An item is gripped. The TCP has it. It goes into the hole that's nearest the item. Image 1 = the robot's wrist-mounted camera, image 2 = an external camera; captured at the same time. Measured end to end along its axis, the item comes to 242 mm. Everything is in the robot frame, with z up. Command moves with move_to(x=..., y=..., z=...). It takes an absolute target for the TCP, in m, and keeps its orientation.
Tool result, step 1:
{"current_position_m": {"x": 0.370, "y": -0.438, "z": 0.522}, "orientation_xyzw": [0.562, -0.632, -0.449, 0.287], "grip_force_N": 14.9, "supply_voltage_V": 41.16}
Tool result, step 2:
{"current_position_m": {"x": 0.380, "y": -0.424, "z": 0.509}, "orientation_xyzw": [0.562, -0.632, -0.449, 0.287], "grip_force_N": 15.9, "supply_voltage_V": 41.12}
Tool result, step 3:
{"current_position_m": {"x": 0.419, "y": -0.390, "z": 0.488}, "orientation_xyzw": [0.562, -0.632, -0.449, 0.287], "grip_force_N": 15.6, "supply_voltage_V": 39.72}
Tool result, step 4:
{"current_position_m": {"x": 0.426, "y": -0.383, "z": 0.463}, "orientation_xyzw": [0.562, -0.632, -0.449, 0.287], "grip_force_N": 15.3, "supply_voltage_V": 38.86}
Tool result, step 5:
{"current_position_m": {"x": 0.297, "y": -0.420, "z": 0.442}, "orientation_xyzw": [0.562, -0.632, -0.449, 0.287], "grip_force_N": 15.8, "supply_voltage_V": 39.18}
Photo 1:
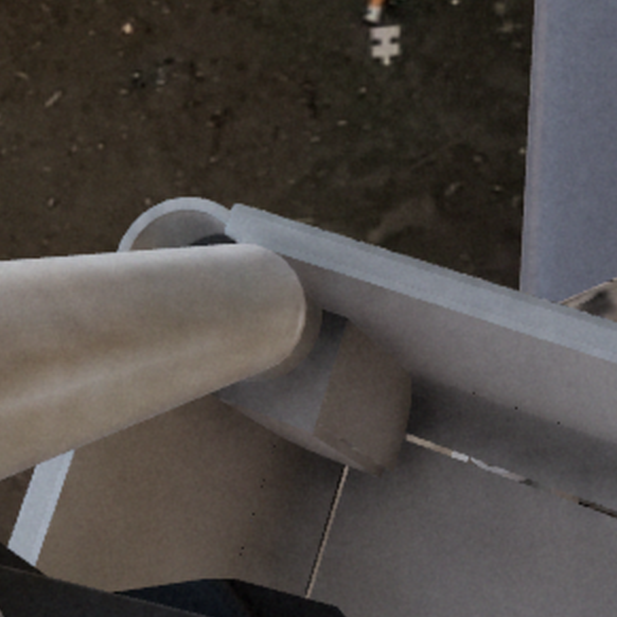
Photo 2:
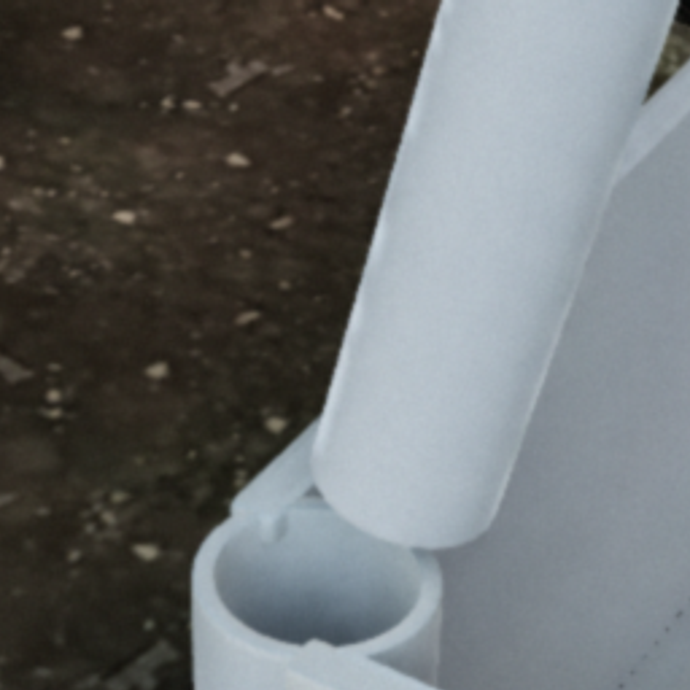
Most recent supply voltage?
39.18 V
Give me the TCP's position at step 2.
{"x": 0.380, "y": -0.424, "z": 0.509}
